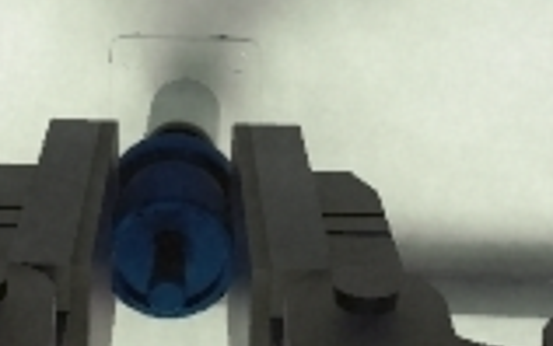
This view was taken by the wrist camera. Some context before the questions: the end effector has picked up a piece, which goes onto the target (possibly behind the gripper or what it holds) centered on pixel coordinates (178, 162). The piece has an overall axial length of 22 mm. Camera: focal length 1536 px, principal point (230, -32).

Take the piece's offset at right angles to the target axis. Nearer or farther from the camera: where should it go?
nearer

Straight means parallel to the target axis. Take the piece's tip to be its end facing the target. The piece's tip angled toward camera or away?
toward

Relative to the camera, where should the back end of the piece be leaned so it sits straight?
Toward the camera
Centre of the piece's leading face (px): (174, 190)
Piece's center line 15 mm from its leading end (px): (171, 258)
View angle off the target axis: 20.7°
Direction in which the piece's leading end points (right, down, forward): [-0.02, -0.30, 0.95]
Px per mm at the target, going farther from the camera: 8.8
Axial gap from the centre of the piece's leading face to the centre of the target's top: 0.15 cm
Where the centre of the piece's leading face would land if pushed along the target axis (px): (175, 185)
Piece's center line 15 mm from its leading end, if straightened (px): (163, 247)
